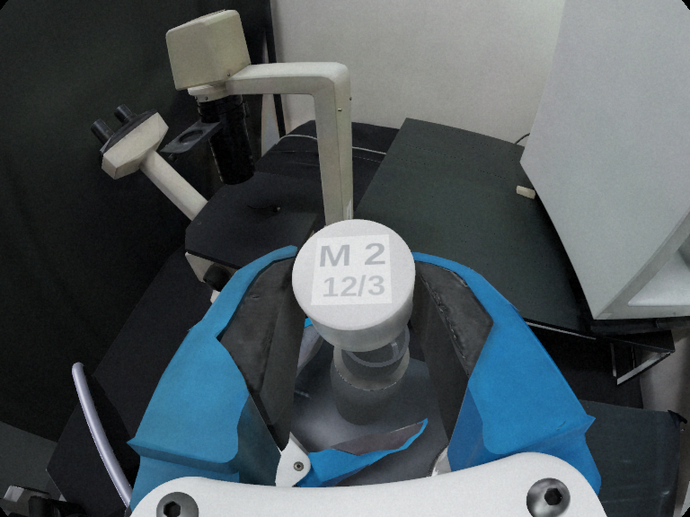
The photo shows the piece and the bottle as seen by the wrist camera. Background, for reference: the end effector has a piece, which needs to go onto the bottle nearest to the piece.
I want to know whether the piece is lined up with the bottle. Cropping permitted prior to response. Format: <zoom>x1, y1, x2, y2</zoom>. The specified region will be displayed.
<zoom>260, 240, 450, 430</zoom>
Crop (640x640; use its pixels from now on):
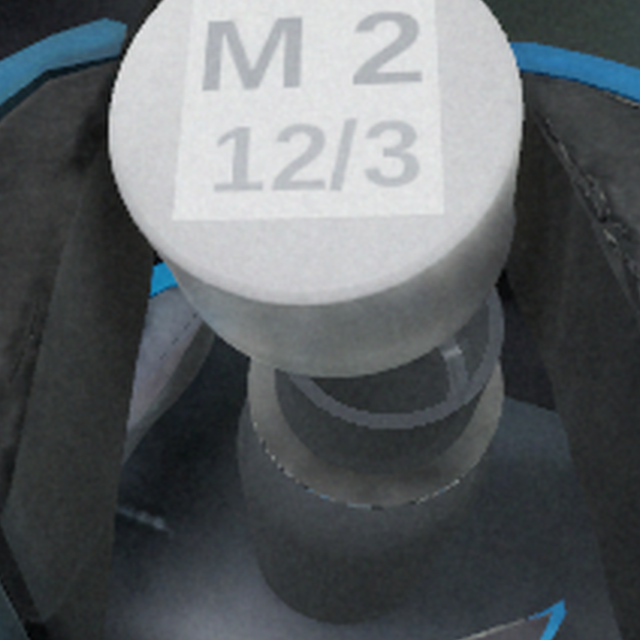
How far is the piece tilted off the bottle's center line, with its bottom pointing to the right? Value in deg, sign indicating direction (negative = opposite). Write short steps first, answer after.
Bottom at [338, 204]
20 mm back along its center line: [318, 129]
If it were straight, that would be at [344, 99]
The difference has a component of 22.0 px to the left
At about 10.0 px/mm, that's 22.0 / 10.0 = 2.2 mm
Its rear end leans asin(2.2 / 20) = 6° that way, so its bottom points to the right
Final answer: +6
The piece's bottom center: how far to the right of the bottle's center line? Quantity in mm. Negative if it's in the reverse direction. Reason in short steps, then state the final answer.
Bottom at [338, 204], bottle at [389, 319]
Gap along the axis ≈ 36.5 mm
Pushed straight on, it lands at [329, 332]
Its miss has a component of 57.7 px to the left
Scale that way ≈ 6.7 px/mm
Offset = 57.7 / 6.7 = 8.6 mm
Final answer: -8.6
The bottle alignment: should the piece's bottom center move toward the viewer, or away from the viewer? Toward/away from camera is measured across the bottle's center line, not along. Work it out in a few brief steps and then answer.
Bottom at [338, 204], bottle at [389, 319]
Gap along the axis ≈ 36.5 mm
Pushed straight on, it lands at [329, 332]
Its miss has a component of 20.0 px toward the viewer
Scale that way ≈ 6.02 px/mm
Offset = 20.0 / 6.02 = 3.3 mm
Final answer: away
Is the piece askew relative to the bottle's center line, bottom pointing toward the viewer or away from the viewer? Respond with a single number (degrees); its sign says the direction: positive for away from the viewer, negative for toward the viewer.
+11
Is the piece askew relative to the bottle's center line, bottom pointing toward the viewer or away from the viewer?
away
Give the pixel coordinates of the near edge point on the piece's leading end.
[316, 376]
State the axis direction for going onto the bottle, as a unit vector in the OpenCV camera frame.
[0.01, 0.64, 0.77]
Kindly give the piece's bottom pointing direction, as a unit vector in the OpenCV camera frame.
[0.15, 0.50, 0.86]
